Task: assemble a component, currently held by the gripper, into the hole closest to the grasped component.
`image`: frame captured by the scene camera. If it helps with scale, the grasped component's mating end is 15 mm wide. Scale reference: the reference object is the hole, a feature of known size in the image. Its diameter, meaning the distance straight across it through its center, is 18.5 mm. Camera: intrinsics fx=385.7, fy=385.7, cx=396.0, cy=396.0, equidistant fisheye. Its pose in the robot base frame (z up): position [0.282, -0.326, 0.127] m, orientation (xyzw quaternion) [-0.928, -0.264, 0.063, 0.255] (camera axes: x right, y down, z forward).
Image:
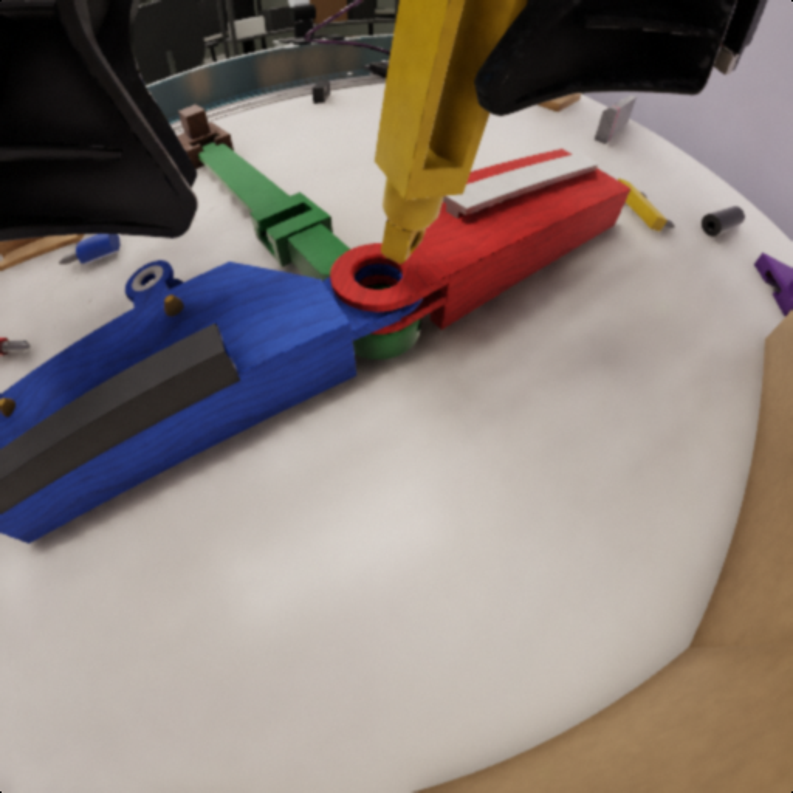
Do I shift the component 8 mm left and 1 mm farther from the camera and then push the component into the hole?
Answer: No. Swing the component's back end 7° left and 4° farther from the camera, pivoting on its leading end. Then make that move, and guide it straight in.

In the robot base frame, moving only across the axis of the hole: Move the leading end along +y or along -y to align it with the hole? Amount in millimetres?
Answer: 3 mm -y

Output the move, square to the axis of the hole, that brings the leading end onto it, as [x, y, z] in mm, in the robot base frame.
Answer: [-7.7, -3.2, 0.0]

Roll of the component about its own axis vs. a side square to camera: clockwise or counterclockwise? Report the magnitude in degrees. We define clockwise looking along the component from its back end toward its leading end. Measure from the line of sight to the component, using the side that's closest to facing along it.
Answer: 19° clockwise

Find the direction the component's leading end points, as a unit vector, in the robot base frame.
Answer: [-0.15, -0.01, -0.99]
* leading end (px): (401, 251)
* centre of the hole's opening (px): (378, 271)
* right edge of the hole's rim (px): (404, 271)
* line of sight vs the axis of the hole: 49°
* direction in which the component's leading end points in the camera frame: [-0.15, 0.44, 0.89]
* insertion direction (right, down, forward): [-0.02, 0.51, 0.86]
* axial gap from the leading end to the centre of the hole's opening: 10 mm
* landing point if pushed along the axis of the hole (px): (400, 273)
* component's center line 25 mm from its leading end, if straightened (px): (403, 190)
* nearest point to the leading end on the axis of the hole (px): (377, 249)
